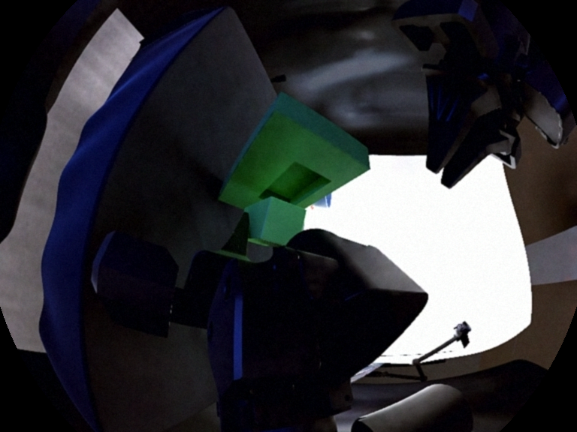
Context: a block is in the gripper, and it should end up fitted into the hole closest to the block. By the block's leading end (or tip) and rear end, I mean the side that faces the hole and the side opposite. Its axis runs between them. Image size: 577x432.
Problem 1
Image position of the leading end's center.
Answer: (271, 208)
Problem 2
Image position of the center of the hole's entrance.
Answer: (291, 189)
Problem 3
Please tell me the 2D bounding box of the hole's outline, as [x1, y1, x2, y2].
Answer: [257, 161, 331, 210]
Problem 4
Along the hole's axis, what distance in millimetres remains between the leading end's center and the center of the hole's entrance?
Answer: 21.1 mm
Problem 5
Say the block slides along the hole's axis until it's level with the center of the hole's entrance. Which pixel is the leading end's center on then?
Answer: (276, 186)
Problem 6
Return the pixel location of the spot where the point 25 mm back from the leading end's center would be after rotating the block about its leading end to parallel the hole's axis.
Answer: (266, 237)
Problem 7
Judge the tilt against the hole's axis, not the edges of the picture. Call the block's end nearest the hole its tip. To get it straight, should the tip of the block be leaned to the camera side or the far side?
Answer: Lean it 14° to the far side.
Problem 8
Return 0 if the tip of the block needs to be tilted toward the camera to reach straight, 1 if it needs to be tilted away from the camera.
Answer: 1
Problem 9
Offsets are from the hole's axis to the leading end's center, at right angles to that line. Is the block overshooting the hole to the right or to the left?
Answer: left
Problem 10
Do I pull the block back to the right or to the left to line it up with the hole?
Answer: right
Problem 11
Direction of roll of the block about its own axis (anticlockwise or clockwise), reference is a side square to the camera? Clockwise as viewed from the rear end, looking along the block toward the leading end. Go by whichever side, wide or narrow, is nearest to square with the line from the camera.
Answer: clockwise
